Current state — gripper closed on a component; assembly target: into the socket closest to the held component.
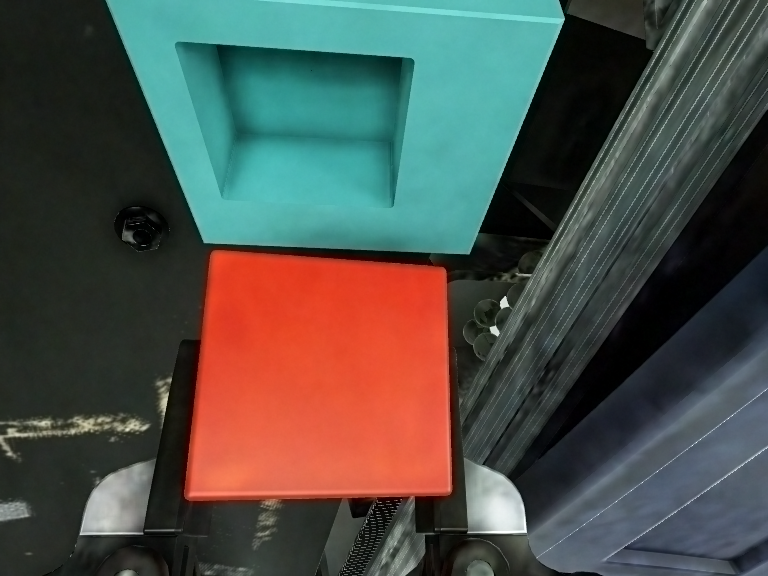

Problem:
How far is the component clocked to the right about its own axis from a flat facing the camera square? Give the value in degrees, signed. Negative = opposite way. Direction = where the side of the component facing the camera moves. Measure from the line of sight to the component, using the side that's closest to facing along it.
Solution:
4
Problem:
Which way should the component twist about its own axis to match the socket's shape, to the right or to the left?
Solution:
Left
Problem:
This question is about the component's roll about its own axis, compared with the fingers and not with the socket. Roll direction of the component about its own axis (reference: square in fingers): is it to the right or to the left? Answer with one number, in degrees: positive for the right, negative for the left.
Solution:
6
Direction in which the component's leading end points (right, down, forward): [0.01, -0.96, 0.27]
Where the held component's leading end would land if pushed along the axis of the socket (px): x=330, y=190
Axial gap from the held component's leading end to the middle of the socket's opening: 31 mm
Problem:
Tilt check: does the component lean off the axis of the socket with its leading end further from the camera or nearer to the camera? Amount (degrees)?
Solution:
15° nearer
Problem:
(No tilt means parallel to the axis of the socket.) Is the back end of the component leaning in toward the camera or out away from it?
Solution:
away
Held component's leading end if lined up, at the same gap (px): x=291, y=244
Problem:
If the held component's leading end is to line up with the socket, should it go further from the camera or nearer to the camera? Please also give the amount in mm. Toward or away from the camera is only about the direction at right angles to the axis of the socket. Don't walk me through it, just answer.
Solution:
17 mm nearer
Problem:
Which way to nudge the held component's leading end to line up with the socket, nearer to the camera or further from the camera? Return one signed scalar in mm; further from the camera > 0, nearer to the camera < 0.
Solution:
-17
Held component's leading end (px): x=324, y=287
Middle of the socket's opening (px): x=303, y=140
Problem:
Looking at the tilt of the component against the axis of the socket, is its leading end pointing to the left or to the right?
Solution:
Left
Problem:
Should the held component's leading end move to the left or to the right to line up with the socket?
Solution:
Left
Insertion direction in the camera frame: [0.00, -0.86, 0.51]
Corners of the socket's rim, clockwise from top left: x=173, y=41, x=415, y=58, x=393, y=208, x=222, y=199
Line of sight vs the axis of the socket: 43°
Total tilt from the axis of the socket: 15°
